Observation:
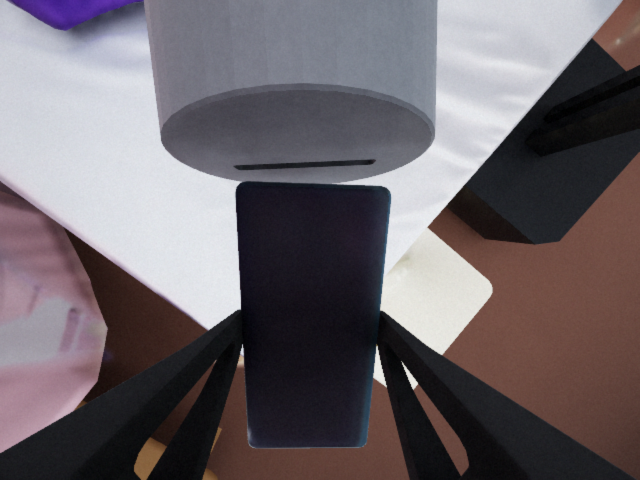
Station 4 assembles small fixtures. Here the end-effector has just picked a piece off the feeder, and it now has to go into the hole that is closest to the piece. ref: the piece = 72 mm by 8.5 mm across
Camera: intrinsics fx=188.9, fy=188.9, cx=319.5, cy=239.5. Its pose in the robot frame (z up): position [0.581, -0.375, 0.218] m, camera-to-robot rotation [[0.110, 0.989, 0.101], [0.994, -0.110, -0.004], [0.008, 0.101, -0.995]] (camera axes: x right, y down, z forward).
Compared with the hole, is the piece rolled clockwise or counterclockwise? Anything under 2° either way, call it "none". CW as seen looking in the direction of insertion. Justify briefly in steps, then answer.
Across its leading end, its midline runs from (240, 181) to (386, 186)
Matched to the hole, that would run from (241, 181) to (387, 186)
So it's rolled about 1° clockwise
So: none

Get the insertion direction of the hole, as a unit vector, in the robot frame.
[-1.00, 0.07, 0.00]

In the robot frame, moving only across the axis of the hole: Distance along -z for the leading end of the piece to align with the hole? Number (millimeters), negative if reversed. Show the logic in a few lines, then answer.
Move right ≈ -4.2 mm, along [0.07, 1.00, -0.03]
Move farther from the camera ≈ 12.1 mm, along [0.00, -0.03, -1.00]
z: -4.2 × -0.03 + 12.1 × -1.0 = -12.0 mm
So: 12.0

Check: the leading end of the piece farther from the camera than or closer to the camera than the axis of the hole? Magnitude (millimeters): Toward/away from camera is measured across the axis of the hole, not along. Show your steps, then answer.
Leading end at (314, 183), hole at (305, 165)
Gap along the axis ≈ 12.0 mm
Pushed straight in, it lands at (313, 157)
Its miss has a component of 7.7 px closer to the camera
Scale that way ≈ 0.64 px/mm
Offset = 7.7 / 0.64 = 12.0 mm
So: 12.0 mm closer

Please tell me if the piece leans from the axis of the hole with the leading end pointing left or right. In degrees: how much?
4° right

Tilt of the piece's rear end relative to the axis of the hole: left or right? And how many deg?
4° left

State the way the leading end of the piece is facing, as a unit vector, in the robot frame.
[-0.99, 0.14, 0.09]

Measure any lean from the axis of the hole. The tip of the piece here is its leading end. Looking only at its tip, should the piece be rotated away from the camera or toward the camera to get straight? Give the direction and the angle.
Away from the camera, 5°
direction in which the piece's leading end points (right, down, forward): [0.03, -0.98, -0.19]
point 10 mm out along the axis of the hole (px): (306, 184)
